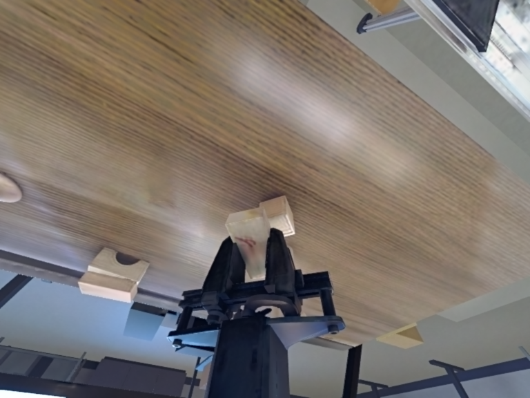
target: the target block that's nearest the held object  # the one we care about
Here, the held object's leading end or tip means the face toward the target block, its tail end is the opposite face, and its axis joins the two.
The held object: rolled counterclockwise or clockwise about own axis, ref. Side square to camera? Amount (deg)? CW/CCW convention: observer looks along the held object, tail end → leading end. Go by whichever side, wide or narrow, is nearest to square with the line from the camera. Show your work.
Across its leading end, its midline runs from (241, 242) to (274, 235)
Square to the camera, that would run from (240, 236) to (274, 241)
So it's rolled about 25° counterclockwise
=> counterclockwise, 25 deg
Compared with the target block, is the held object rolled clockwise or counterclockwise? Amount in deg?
clockwise, 5 deg
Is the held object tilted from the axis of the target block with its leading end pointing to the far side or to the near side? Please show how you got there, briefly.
Leading end at (257, 239)
10 mm back along its center line: (256, 247)
If it were straight, that would be at (256, 248)
The difference has a component of 1.2 px to the near side
At about 0.82 px/mm, that's 1.2 / 0.82 = 1.5 mm
Its tail end leans asin(1.5 / 10) = 9° that way, so its leading end points to the far side
=> far side
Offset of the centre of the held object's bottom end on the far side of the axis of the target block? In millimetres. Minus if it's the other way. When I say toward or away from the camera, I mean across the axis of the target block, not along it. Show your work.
Leading end at (257, 239), target block at (276, 228)
Gap along the axis ≈ 21.9 mm
Pushed straight on, it lands at (259, 221)
Its miss has a component of 6.2 px to the near side
Scale that way ≈ 0.77 px/mm
Offset = 6.2 / 0.77 = 8.1 mm
=> -8.1
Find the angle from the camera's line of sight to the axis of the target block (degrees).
45 deg
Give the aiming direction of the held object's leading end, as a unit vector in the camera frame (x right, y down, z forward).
[0.07, -0.47, 0.88]
